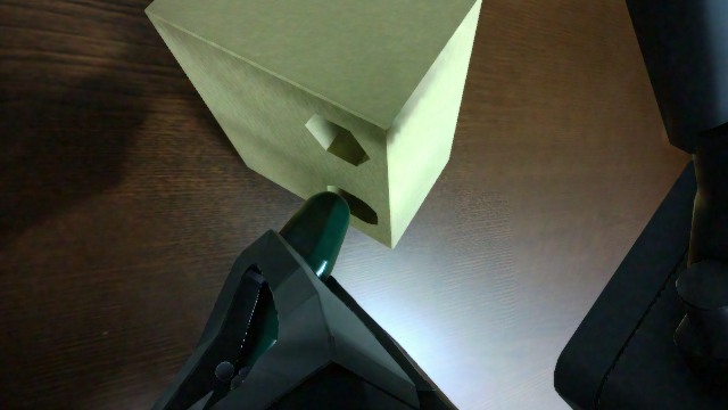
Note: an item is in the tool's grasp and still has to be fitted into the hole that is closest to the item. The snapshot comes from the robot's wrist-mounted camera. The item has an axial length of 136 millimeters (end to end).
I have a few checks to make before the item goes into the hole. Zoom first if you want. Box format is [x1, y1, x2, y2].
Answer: [110, 90, 430, 410]
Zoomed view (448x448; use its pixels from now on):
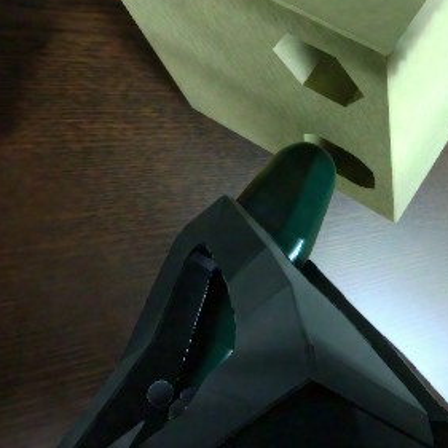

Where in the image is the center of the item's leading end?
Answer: [317, 148]

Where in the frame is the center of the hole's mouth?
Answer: [339, 162]

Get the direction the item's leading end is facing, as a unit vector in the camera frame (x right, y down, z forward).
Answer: [0.44, -0.82, 0.37]

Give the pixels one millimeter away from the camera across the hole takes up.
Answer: 1.2

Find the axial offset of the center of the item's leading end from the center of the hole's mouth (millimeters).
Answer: 2.9 mm

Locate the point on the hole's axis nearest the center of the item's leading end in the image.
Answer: [333, 171]

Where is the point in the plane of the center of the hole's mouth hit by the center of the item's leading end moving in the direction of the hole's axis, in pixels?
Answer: [324, 139]

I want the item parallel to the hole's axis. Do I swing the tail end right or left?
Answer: Left

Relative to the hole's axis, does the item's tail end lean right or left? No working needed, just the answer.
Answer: Right

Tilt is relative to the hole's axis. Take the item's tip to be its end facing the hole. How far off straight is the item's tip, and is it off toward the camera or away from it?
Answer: 4.6°, away from the camera

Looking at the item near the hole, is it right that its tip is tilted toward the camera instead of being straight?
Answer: No

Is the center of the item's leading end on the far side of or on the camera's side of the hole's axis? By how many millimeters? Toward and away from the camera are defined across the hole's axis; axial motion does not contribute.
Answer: Camera's side, 8.2 mm
